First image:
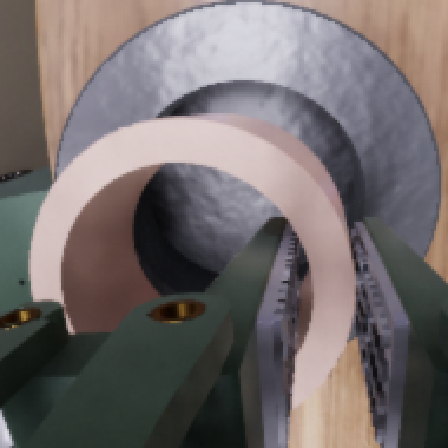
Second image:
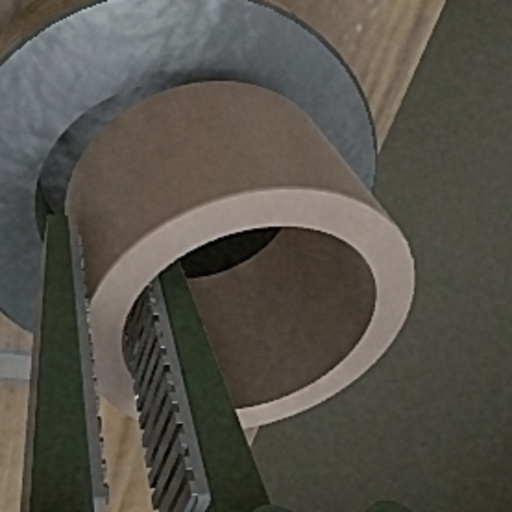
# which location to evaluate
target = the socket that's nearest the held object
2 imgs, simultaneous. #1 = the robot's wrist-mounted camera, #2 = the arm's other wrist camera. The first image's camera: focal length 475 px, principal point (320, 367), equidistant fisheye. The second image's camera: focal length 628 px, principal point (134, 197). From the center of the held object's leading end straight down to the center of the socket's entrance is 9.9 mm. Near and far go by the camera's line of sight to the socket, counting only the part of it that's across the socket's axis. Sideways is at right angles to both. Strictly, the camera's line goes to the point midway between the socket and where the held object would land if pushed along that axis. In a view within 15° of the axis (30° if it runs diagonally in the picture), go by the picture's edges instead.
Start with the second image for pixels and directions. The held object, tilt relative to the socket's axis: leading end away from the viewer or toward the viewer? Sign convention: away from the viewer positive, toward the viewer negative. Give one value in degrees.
-6
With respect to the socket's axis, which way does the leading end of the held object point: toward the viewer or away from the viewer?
Toward
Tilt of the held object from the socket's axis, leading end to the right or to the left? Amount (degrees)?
1° left
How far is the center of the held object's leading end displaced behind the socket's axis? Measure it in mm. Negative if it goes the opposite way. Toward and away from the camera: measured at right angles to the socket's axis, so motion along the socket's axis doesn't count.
-4.2
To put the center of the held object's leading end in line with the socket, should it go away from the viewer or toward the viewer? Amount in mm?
4.2 mm away
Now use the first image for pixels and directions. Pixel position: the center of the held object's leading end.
(221, 237)
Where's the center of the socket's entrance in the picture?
(242, 203)
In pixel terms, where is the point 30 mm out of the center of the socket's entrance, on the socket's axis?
(233, 232)
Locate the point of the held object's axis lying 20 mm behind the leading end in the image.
(207, 256)
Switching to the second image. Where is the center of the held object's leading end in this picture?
(199, 203)
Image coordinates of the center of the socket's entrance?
(167, 207)
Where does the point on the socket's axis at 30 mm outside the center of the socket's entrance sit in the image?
(183, 263)
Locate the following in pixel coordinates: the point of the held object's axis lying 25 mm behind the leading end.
(221, 258)
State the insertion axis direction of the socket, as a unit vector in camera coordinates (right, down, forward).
[-0.10, -0.50, 0.86]
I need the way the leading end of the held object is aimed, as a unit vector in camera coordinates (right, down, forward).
[-0.15, -0.57, 0.81]
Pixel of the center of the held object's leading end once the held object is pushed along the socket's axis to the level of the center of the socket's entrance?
(193, 186)
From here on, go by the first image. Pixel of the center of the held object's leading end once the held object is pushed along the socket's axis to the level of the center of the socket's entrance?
(224, 227)
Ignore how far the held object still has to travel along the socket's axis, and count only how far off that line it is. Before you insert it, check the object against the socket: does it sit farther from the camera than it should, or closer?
Farther
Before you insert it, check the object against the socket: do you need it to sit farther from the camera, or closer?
Closer
